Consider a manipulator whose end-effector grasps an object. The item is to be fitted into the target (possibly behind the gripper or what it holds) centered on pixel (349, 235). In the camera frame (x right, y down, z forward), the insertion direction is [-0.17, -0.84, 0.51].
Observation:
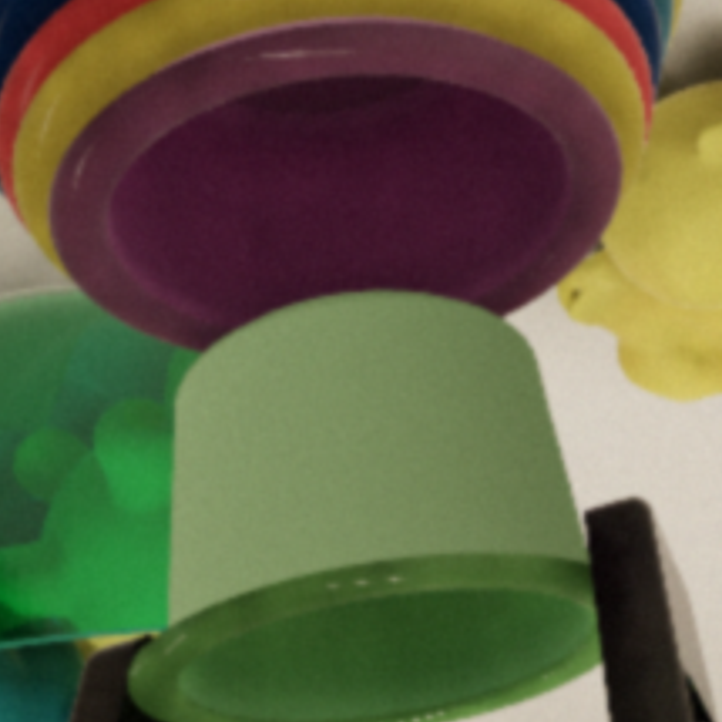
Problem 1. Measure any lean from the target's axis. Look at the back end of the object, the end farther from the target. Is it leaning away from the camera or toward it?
Toward it
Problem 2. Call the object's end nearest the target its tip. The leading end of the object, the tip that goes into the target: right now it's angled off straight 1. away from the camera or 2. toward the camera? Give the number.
1
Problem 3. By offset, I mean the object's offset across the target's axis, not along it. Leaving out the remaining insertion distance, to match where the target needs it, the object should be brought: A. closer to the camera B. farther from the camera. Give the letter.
A
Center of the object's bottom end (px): (358, 379)
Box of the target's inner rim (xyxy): [104, 80, 580, 349]
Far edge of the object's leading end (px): (368, 454)
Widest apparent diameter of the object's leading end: 344 px
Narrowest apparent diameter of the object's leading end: 171 px
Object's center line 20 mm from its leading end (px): (376, 528)
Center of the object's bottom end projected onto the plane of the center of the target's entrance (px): (357, 368)
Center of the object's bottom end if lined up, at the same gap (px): (350, 248)
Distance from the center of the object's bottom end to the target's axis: 30.1 mm
